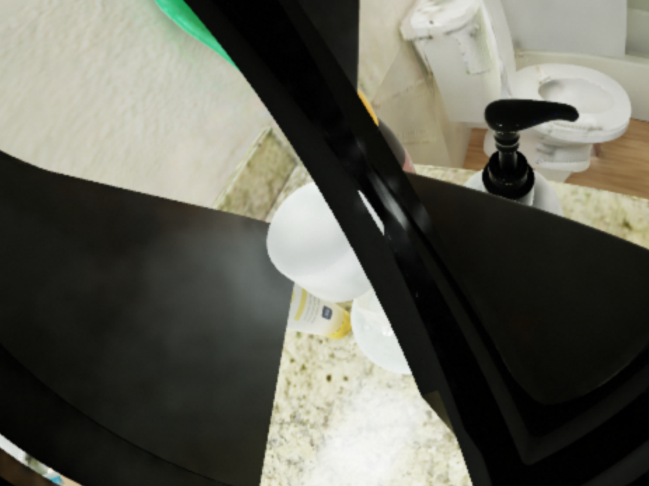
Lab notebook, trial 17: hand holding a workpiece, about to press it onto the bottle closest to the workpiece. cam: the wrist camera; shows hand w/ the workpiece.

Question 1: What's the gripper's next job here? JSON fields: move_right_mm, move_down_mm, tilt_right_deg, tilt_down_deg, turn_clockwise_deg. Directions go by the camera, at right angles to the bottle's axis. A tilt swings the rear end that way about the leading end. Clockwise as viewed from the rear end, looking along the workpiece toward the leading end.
{"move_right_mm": -0.4, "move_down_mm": -0.5, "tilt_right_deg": -1, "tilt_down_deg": 1, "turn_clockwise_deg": 0}
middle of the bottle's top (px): [378, 287]
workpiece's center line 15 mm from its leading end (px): [318, 229]
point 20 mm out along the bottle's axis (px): [357, 267]
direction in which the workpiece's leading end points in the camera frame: [0.50, 0.51, 0.70]
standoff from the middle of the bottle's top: 31.0 mm
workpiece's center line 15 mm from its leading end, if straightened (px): [318, 230]
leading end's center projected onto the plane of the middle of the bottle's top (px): [379, 288]
